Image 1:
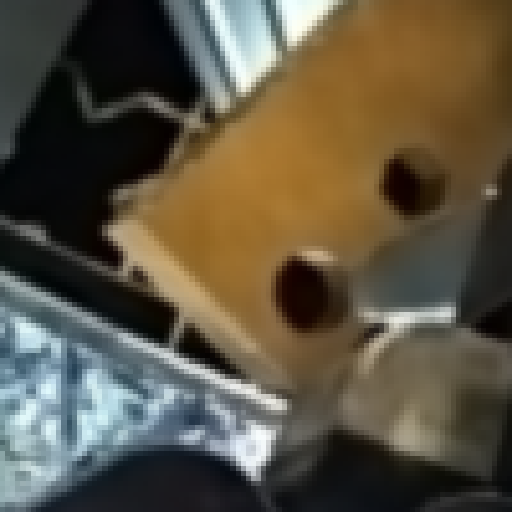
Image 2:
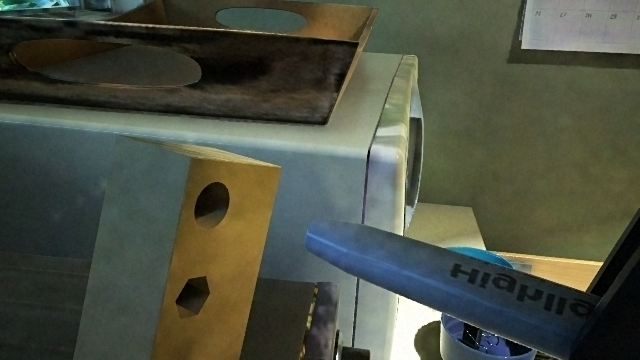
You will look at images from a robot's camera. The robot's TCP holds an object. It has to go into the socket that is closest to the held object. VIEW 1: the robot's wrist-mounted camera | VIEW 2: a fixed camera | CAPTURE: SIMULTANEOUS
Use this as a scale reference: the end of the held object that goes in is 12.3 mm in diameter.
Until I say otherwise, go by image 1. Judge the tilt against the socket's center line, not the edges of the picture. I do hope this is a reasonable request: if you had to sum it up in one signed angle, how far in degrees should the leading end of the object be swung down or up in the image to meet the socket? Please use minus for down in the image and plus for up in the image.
+3.4°
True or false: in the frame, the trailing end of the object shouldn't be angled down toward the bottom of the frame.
False
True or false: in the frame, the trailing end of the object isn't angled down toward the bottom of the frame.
True
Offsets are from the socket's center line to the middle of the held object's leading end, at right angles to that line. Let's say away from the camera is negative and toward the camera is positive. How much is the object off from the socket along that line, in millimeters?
+2.0 mm
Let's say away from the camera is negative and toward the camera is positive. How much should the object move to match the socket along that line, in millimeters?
-2.0 mm
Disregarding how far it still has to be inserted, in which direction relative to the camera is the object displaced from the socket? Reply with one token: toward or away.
toward
